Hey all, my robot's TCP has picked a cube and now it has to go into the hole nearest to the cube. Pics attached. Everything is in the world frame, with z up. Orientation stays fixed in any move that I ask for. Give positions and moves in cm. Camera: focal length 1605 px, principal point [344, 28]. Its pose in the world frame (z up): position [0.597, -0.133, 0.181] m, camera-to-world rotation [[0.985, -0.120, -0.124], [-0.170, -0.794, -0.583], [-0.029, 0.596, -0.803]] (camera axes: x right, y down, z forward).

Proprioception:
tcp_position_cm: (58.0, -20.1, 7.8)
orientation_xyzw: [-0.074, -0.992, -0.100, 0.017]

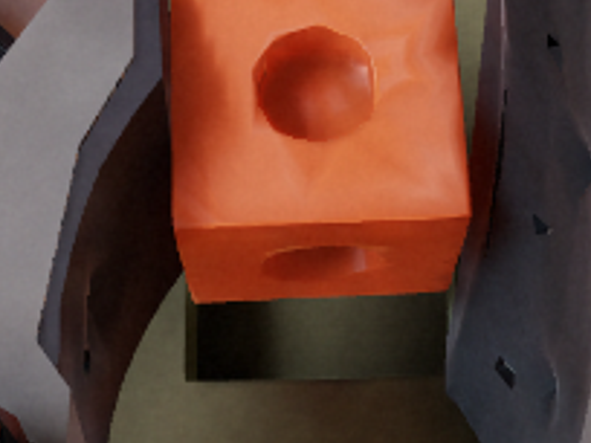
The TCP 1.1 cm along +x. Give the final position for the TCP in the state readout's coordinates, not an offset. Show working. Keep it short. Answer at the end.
Now at (58.0, -20.1, 7.8)
Move by (1.1, 0.0, 0.0)
x: 58.0 + 1.1 = 59.1
y: -20.1 + 0.0 = -20.1
z: 7.8 + 0.0 = 7.8
=> (59.1, -20.1, 7.8)

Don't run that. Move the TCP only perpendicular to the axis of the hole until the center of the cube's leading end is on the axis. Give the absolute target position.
(58.0, -20.2, 8.0)
